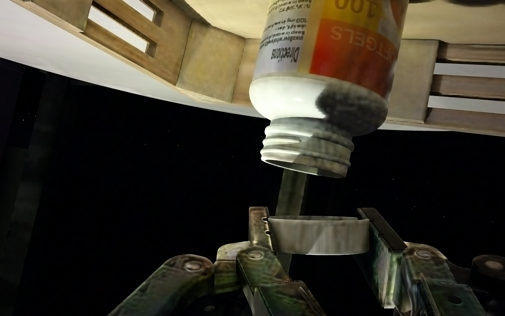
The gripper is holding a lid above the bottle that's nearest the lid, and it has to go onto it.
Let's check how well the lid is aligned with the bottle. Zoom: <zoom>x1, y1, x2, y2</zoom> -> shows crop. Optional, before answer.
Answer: <zoom>200, 60, 450, 310</zoom>
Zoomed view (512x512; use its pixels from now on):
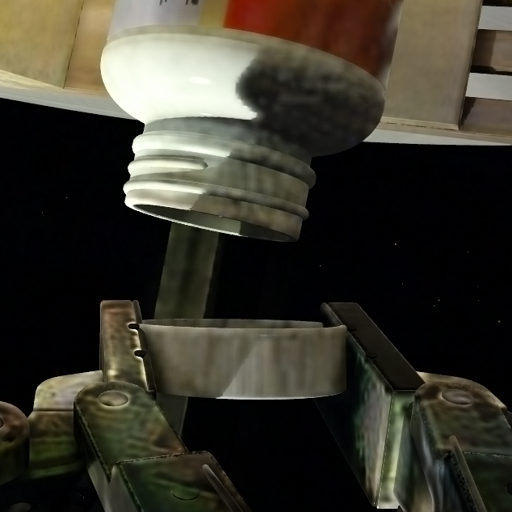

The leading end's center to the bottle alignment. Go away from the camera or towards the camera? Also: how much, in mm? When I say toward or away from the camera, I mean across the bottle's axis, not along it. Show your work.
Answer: Leading end at (236, 323), bottle at (210, 222)
Gap along the axis ≈ 18.0 mm
Pushed straight on, it lands at (255, 229)
Its miss has a component of 2.7 px towards the camera
Scale that way ≈ 0.48 px/mm
Offset = 2.7 / 0.48 = 5.6 mm
So: Away, 5.6 mm

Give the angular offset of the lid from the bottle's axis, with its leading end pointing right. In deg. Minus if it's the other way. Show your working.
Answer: Leading end at (236, 323)
10 mm back along its center line: (236, 377)
If it were straight, that would be at (225, 376)
The difference has a component of 11.3 px right
At about 5.46 px/mm, that's 11.3 / 5.46 = 2.1 mm
Its rear end leans asin(2.1 / 10) = 12° that way, so its leading end points left
So: -12
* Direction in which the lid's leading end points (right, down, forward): [0.01, -1.00, 0.10]
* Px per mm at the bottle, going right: 5.1
